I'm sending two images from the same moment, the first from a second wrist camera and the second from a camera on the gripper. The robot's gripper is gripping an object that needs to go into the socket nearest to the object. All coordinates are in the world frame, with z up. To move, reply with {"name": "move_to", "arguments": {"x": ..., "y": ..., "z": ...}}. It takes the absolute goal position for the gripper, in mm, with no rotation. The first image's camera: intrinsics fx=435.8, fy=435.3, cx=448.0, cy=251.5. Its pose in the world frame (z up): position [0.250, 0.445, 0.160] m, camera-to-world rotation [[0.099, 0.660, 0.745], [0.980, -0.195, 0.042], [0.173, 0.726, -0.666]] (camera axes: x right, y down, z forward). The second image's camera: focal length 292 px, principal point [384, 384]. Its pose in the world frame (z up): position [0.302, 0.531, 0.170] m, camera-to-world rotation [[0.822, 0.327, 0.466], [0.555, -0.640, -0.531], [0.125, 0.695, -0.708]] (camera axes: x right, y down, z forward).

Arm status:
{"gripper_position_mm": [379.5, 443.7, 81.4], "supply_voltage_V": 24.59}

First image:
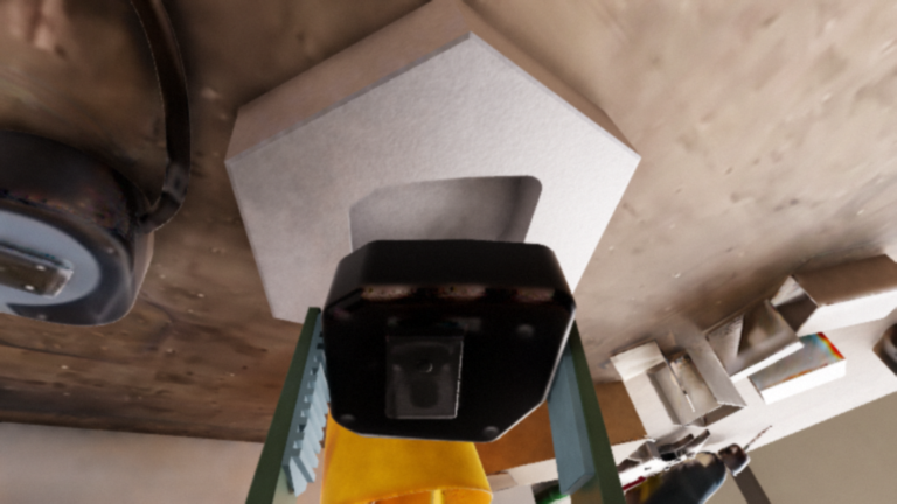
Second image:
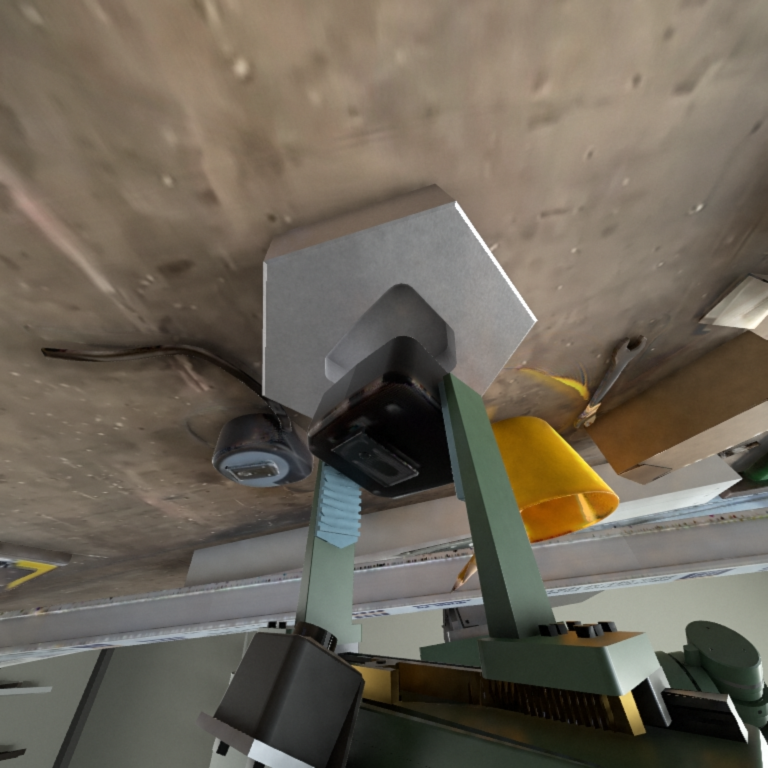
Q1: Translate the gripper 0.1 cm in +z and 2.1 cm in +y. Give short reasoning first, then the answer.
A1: Now at [379.5, 443.7, 81.4]
Move by [0.0, 21.0, 1.0]
x: 379.5 + 0.0 = 379.5
y: 443.7 + 21.0 = 464.7
z: 81.4 + 1.0 = 82.4
So: {"name": "move_to", "arguments": {"x": 379.5, "y": 464.7, "z": 82.4}}
